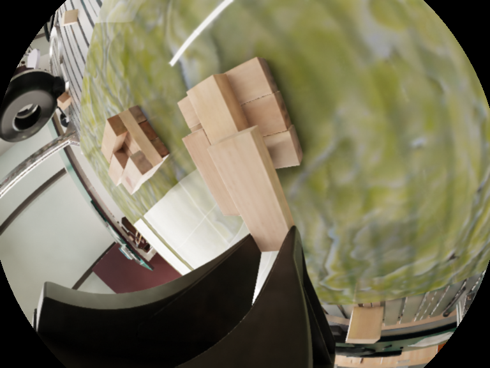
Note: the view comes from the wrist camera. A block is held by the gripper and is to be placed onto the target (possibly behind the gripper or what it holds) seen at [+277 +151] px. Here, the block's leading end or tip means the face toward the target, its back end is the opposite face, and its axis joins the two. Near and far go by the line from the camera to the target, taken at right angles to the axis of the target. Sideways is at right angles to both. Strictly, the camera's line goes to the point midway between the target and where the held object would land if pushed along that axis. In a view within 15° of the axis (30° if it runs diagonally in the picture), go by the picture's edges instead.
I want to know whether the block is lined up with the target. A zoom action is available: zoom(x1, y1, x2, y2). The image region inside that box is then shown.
zoom(160, 90, 340, 270)
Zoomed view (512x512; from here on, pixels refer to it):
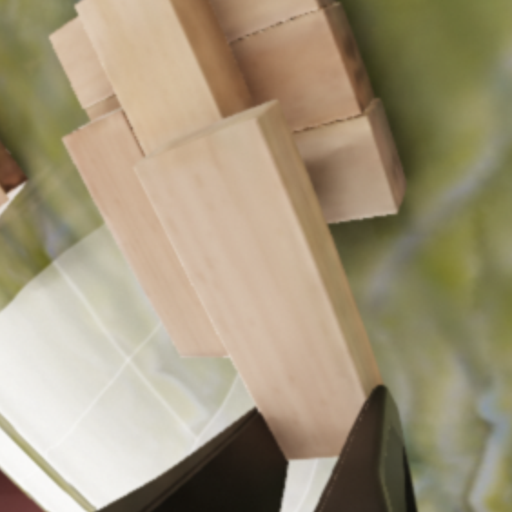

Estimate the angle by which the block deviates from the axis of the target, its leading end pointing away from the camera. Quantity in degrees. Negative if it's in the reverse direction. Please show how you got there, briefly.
If it were straight, the block would be seen about 43° from end-on
It's seen about 35° from end-on
Its back end leans 43 - 35 = 8° towards the camera, so its leading end points away from the camera
Final answer: 8

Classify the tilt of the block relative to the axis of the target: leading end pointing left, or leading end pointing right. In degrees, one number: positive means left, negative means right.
5

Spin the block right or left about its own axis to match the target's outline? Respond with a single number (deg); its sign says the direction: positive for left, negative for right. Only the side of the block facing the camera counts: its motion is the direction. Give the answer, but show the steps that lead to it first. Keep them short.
Across its leading end, its midline runs from (241, 298) to (346, 275)
Matched to the target, that would run from (240, 296) to (347, 276)
So it's rolled about 2° left
Final answer: -2

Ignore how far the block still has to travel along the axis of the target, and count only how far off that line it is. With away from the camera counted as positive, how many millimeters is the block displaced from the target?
13.8 mm

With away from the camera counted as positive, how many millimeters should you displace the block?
-13.8 mm
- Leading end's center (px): (292, 287)
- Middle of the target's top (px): (334, 175)
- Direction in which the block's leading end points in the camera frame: [0.29, -0.50, 0.82]
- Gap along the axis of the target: 24.7 mm
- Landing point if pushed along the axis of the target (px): (327, 228)
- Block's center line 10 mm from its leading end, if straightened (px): (273, 317)
